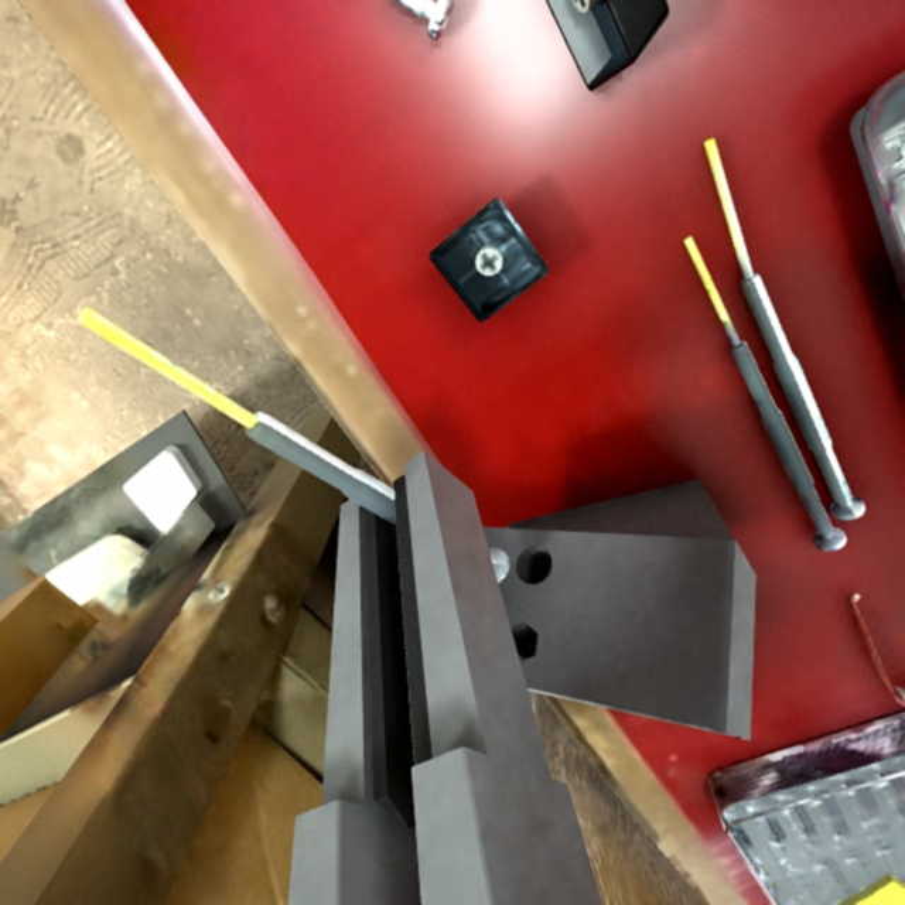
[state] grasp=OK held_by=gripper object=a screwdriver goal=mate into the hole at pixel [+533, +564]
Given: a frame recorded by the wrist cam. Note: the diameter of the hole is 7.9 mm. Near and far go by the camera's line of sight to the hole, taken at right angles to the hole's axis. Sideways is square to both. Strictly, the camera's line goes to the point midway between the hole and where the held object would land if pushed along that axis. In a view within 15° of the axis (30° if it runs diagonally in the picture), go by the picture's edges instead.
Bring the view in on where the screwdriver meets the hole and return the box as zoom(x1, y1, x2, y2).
zoom(430, 500, 580, 650)
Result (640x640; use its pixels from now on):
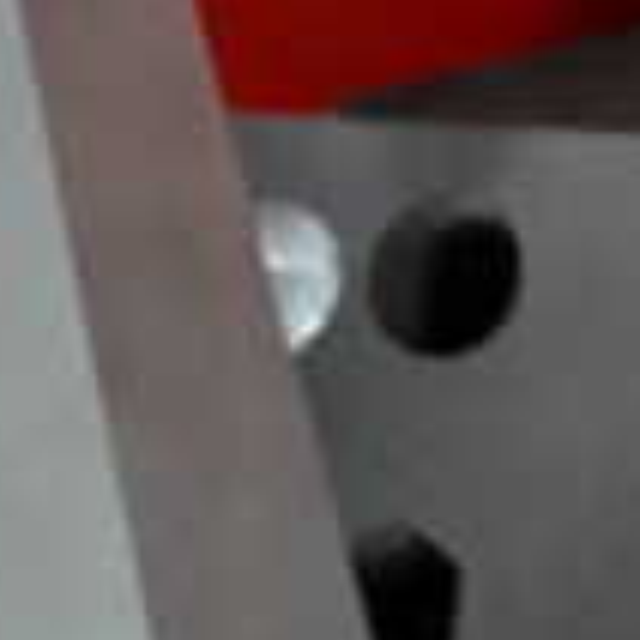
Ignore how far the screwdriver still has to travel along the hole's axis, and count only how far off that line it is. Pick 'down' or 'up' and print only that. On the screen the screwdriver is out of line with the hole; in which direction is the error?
down
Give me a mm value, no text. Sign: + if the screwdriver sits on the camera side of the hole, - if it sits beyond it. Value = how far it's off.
-3.9
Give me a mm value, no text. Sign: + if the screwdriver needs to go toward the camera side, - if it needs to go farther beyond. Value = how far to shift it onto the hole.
3.9
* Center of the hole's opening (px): (442, 274)
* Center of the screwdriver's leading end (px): (278, 286)
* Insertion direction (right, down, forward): [0.53, 0.41, 0.74]
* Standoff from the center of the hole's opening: 0.55 cm
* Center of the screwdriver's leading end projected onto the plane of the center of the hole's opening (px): (333, 317)
